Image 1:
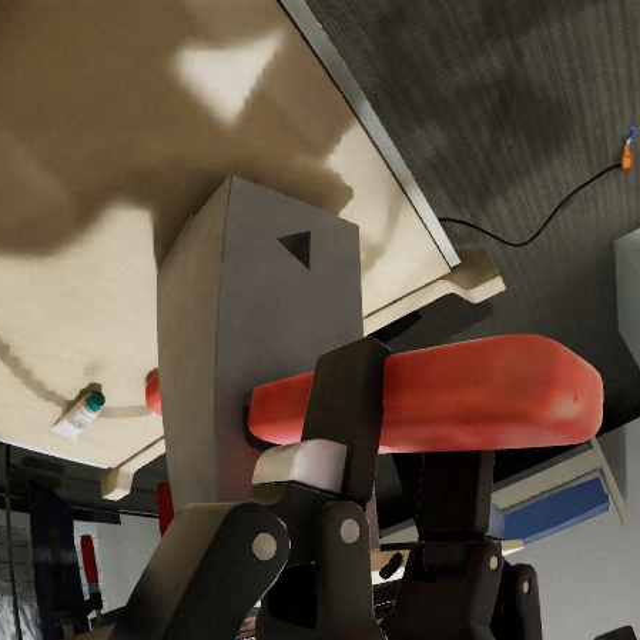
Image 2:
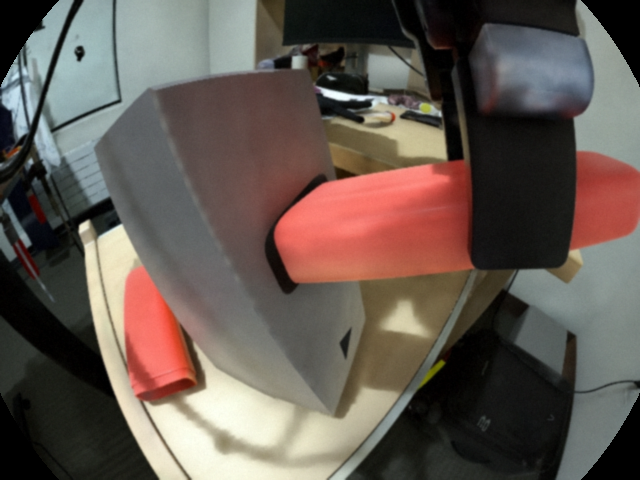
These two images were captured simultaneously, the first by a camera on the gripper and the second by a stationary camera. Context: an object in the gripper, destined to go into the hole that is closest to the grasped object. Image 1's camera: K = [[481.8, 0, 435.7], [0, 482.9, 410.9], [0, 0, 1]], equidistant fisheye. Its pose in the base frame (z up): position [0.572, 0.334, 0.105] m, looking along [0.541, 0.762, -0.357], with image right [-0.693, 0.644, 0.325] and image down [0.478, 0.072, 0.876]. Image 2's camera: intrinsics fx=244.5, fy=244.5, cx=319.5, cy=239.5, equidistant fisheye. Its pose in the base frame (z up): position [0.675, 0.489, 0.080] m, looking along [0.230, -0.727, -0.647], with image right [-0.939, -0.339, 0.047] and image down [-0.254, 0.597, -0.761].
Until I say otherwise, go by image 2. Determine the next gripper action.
Swing the object's back end 7° toward the bottom of the picture, pivoting on its leading end. Turn it 8° anticlockwise, as seen from its back end. Then guide it straight in.
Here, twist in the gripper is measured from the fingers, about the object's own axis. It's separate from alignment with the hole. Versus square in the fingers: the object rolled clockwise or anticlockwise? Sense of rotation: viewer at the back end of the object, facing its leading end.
Anticlockwise
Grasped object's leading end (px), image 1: (303, 421)
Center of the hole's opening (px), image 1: (300, 422)
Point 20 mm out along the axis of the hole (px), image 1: (334, 411)
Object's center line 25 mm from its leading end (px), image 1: (345, 416)
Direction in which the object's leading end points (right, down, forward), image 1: [-0.73, 0.08, 0.68]
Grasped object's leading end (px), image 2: (314, 224)
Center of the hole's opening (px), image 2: (308, 225)
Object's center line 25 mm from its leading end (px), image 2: (392, 212)
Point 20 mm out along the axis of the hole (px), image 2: (369, 224)
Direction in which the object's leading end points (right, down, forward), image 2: [-0.89, 0.11, 0.44]
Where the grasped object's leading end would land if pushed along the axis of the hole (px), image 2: (308, 224)
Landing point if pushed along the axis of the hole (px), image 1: (300, 422)
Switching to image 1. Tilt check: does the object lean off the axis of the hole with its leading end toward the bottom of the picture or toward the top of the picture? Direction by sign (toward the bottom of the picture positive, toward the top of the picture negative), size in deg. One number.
-5
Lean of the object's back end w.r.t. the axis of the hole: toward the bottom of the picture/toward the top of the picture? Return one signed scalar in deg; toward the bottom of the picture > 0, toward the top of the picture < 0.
5
